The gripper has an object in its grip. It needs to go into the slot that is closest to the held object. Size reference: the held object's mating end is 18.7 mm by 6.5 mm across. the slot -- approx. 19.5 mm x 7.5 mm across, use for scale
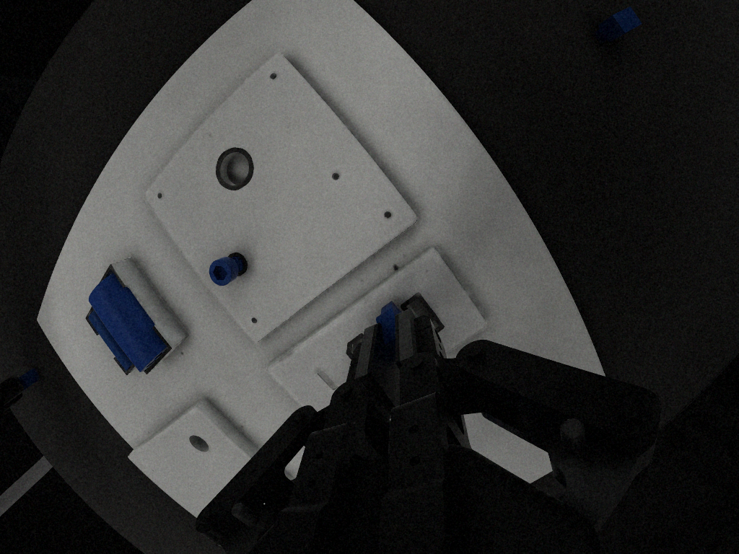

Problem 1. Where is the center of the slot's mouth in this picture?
(423, 316)
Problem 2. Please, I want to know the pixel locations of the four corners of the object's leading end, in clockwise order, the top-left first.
(381, 308), (391, 300), (414, 327), (404, 333)
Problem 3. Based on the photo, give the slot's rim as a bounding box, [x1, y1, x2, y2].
[405, 298, 439, 334]
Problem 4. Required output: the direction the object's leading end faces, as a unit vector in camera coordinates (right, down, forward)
[0.07, -0.38, 0.92]
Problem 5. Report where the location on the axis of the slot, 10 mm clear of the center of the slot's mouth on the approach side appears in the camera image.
(424, 324)
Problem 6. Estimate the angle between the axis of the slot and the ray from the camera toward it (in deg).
23.2°
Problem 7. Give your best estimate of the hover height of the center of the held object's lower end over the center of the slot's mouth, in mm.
3.1 mm
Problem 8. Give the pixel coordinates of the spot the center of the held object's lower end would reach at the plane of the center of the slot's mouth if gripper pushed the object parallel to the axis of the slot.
(398, 315)
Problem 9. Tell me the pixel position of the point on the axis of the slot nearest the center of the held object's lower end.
(423, 319)
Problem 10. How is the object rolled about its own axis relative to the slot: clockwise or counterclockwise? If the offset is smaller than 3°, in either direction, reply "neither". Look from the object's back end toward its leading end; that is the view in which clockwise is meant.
neither
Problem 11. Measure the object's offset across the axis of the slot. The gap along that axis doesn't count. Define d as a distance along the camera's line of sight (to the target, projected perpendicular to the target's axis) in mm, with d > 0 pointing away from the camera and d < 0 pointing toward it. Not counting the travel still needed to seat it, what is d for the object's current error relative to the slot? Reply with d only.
-2.7
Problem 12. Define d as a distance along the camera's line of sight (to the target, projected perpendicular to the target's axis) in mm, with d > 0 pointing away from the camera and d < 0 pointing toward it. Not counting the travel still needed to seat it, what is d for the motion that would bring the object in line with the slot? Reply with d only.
2.7
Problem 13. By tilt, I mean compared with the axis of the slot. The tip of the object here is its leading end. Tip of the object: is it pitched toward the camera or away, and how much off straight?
Toward, 6.5°
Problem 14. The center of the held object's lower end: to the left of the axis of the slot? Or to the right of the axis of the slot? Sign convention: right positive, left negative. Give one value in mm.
-12.3
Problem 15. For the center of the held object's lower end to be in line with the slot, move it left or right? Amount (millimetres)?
right, 12.3 mm
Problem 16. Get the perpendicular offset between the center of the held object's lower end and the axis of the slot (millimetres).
12.5 mm
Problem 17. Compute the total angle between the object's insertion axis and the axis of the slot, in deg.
6.6°
